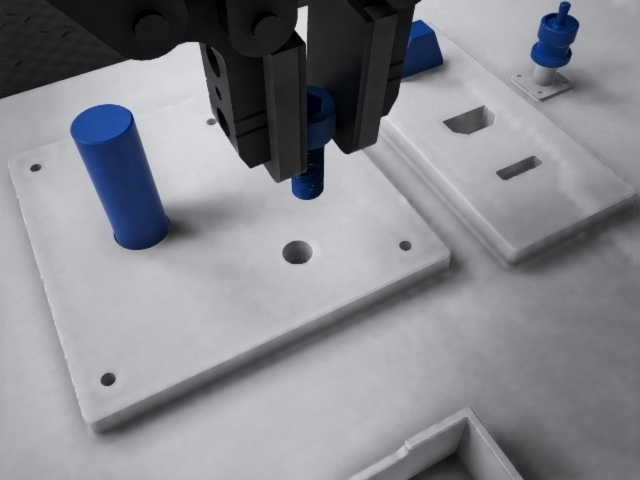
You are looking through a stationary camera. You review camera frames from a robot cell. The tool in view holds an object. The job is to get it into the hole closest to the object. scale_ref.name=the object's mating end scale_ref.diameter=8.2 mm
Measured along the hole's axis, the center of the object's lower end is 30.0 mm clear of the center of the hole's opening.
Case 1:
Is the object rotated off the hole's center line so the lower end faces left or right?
Left
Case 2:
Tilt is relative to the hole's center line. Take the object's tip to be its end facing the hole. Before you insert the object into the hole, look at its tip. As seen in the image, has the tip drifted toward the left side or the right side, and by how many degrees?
The left side, 1.9 degrees
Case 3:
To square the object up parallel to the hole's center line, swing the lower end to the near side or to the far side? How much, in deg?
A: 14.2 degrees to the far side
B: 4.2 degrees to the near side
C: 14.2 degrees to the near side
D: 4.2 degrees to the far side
B
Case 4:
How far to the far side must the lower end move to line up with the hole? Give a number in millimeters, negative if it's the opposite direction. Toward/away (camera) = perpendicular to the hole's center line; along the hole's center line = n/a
3.5
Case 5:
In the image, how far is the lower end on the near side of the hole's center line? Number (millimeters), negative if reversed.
3.5
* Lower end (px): [307, 188]
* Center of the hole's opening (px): [297, 252]
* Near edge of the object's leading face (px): [308, 200]
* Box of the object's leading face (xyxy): [291, 176, 323, 200]
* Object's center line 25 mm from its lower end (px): [306, 114]
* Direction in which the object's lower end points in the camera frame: [-0.01, 0.59, 0.81]
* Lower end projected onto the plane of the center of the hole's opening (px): [312, 260]
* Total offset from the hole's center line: 5.4 mm
